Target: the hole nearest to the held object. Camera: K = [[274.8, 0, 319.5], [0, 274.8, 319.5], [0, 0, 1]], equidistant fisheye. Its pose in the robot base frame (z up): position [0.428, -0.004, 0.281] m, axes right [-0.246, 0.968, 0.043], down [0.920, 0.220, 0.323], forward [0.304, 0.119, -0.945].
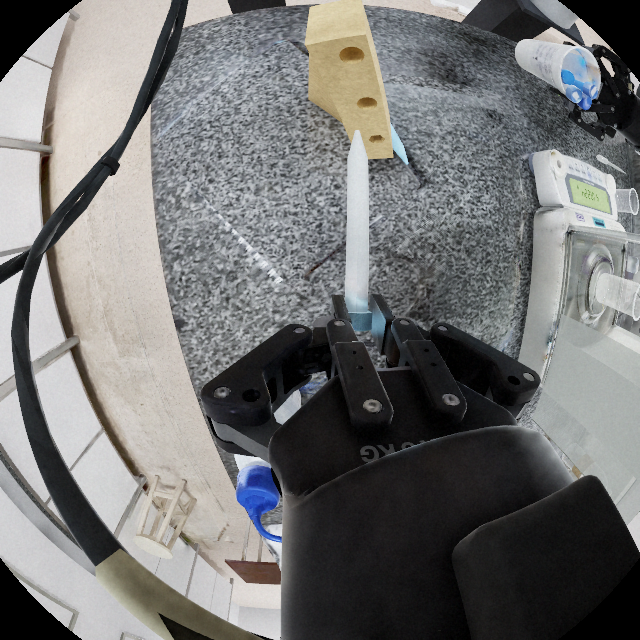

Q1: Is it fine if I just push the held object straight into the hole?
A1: Not yet. Swing the held object's rear end 6.3 degrees closer to the camera, pivoting on its leading end. Move the held object 7.8 mm right and 2.4 mm farther from the camera. Then slide it straight in.

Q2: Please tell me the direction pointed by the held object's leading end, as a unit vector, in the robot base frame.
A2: [-0.96, -0.21, -0.19]

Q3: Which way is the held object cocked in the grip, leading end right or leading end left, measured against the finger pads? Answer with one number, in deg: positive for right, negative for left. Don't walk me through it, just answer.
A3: 0.6

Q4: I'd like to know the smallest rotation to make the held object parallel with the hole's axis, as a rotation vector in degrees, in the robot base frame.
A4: [2, -6, -1]
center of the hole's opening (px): (367, 103)
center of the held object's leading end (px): (357, 131)
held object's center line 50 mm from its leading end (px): (358, 197)
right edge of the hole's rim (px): (377, 103)
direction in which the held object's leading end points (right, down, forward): [0.02, -0.99, -0.14]
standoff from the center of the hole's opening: 29.4 mm
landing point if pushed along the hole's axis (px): (356, 101)
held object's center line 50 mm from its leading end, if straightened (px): (358, 194)
